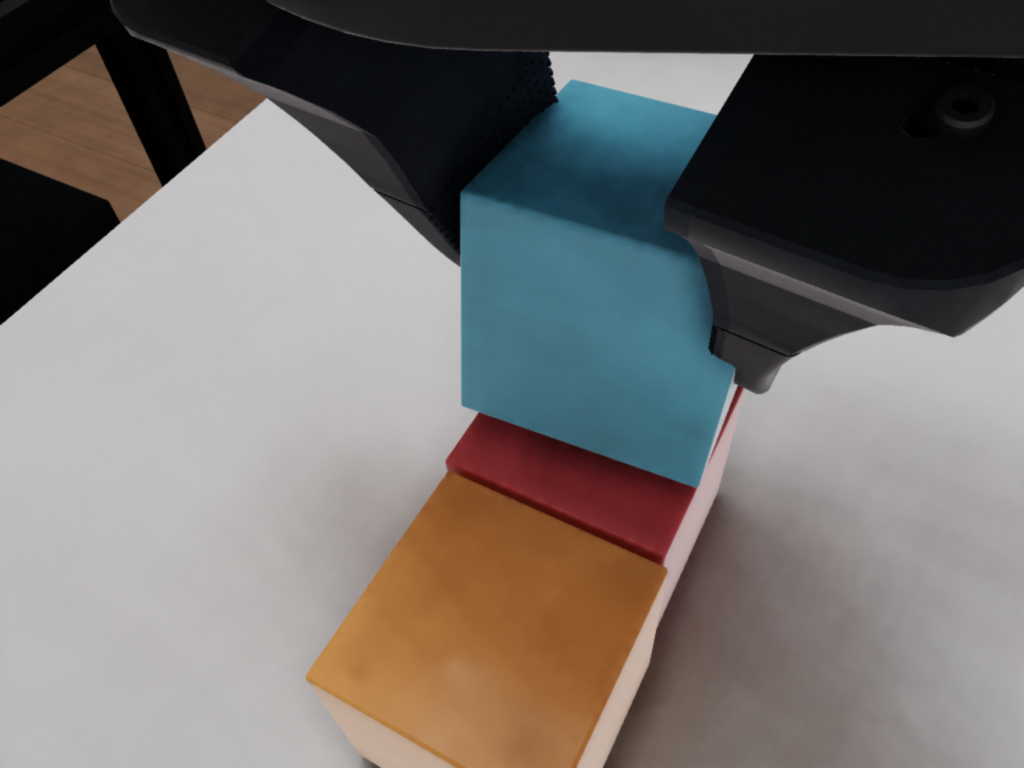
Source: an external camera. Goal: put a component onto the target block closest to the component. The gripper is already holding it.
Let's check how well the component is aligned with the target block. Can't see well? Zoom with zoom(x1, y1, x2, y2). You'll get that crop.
zoom(424, 70, 1024, 670)
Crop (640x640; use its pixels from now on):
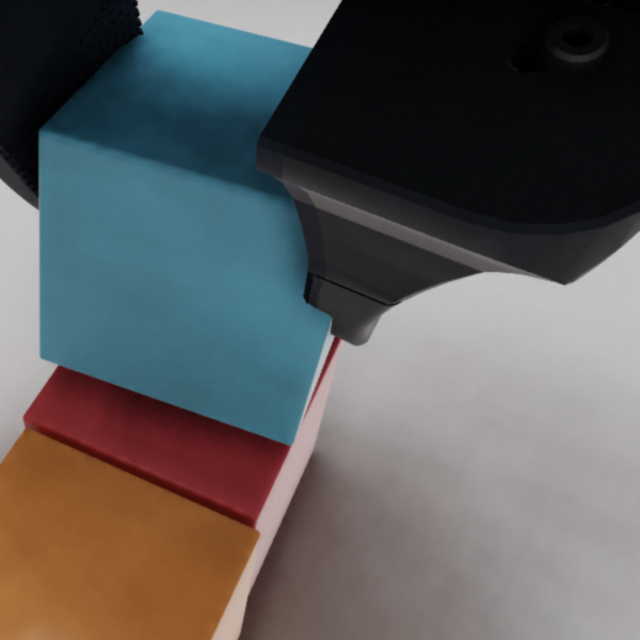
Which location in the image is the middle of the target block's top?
[188, 369]
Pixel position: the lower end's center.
[205, 320]
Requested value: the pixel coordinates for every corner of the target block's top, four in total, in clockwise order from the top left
[134, 249], [349, 324], [257, 522], [19, 417]
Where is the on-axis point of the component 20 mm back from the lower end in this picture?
[222, 220]
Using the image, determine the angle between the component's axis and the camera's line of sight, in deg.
48
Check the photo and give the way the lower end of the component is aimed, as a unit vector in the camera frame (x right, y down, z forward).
[-0.04, 0.72, 0.69]
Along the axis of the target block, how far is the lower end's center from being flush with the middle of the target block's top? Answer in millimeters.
6 mm
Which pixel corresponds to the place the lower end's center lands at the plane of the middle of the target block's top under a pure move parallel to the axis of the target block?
[203, 342]
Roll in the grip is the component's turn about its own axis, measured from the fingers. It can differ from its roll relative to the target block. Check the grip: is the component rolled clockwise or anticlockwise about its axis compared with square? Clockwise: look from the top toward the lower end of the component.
anticlockwise
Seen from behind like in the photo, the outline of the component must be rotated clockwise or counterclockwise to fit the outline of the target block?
clockwise
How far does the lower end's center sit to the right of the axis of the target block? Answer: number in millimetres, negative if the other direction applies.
2
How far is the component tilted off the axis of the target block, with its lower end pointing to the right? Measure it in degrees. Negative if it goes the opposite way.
-5
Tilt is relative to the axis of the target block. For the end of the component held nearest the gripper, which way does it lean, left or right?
right
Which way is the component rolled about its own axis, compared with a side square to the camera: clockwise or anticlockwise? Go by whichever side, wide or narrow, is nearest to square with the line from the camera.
clockwise
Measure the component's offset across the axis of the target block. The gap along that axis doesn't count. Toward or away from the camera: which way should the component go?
Toward the camera
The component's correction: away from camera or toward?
Toward the camera.
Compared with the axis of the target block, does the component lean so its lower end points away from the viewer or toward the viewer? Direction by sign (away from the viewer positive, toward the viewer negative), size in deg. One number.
-9
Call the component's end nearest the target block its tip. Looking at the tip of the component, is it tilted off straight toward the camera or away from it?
Toward
